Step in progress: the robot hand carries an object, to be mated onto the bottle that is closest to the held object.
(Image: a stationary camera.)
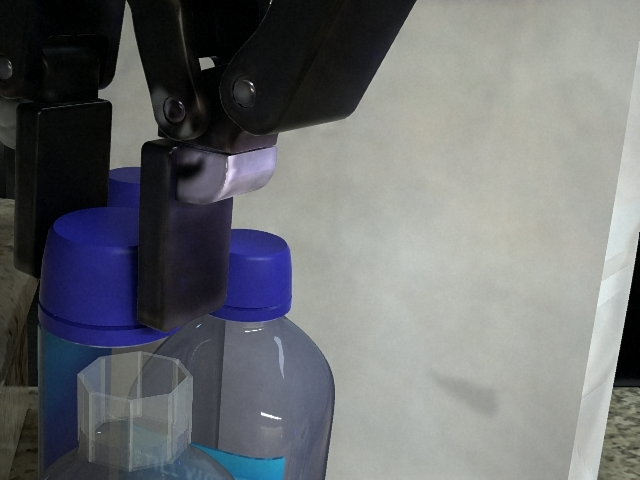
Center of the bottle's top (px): [135, 375]
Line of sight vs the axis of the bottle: 63 degrees
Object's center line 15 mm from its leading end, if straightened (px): [114, 253]
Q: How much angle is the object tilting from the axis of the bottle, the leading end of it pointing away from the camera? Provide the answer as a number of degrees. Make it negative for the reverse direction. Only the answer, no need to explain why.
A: 1
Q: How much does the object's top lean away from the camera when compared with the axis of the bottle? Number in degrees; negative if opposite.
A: -1
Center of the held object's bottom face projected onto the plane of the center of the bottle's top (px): [113, 387]
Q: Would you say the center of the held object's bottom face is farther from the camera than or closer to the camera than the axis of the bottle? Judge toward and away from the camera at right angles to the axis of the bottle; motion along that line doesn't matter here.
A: Closer
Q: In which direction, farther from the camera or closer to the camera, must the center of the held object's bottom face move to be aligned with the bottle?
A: Farther
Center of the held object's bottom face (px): [113, 318]
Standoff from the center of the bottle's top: 0.0168 m
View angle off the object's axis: 65 degrees
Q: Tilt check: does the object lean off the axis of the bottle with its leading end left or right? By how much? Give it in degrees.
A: 0 degrees
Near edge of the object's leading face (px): [112, 351]
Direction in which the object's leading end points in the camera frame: [-0.08, 0.94, 0.34]
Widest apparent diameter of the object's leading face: 148 px
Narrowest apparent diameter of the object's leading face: 61 px
